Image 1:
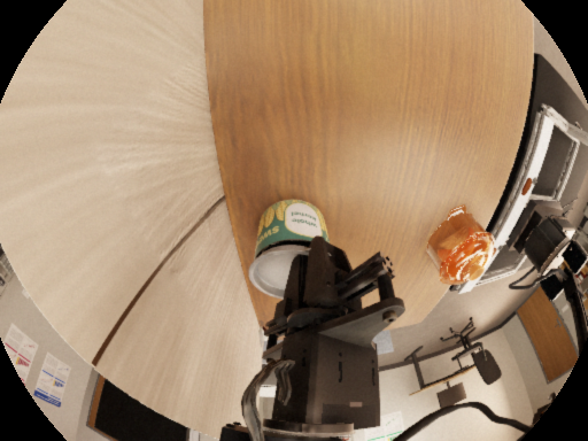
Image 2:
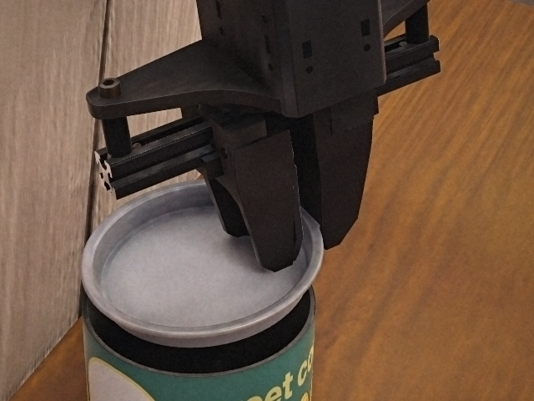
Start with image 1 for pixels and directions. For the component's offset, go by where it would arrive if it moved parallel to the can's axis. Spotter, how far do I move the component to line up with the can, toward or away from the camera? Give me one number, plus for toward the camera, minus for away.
-4.6 mm
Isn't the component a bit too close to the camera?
Yes
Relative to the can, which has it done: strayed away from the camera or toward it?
toward
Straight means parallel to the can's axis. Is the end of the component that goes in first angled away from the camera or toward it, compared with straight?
toward
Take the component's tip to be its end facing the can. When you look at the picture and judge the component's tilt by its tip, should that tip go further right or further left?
The tip should go further left.
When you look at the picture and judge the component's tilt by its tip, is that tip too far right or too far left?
The tip is too far right.
